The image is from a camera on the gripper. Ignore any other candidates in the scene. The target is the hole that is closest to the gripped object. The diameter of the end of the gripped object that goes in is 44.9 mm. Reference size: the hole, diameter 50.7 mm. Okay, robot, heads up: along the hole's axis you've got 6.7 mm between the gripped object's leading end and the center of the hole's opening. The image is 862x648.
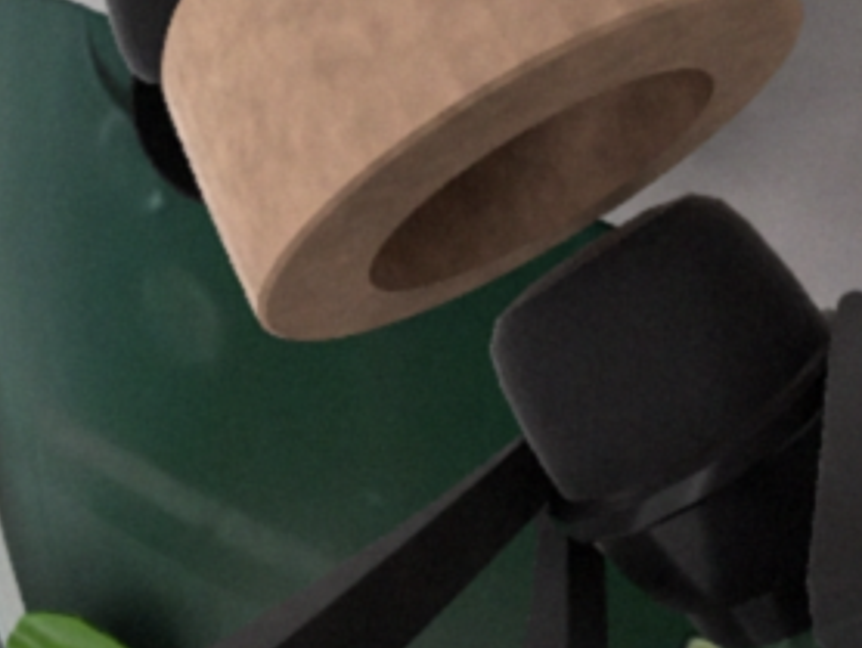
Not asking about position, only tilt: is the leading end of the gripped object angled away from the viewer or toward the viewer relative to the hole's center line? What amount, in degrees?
9° toward
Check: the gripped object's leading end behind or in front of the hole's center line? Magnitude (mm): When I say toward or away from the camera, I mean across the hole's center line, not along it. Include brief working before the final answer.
Leading end at (586, 244), hole at (546, 189)
Gap along the axis ≈ 6.7 mm
Pushed straight in, it lands at (561, 205)
Its miss has a component of 21.7 px away from the viewer
Scale that way ≈ 1.65 px/mm
Offset = 21.7 / 1.65 = 13.2 mm
Answer: 13.2 mm behind
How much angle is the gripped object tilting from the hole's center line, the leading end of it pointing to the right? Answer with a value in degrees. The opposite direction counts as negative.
-2
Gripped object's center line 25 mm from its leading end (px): (682, 389)
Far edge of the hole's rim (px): (567, 221)
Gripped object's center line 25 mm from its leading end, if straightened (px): (679, 395)
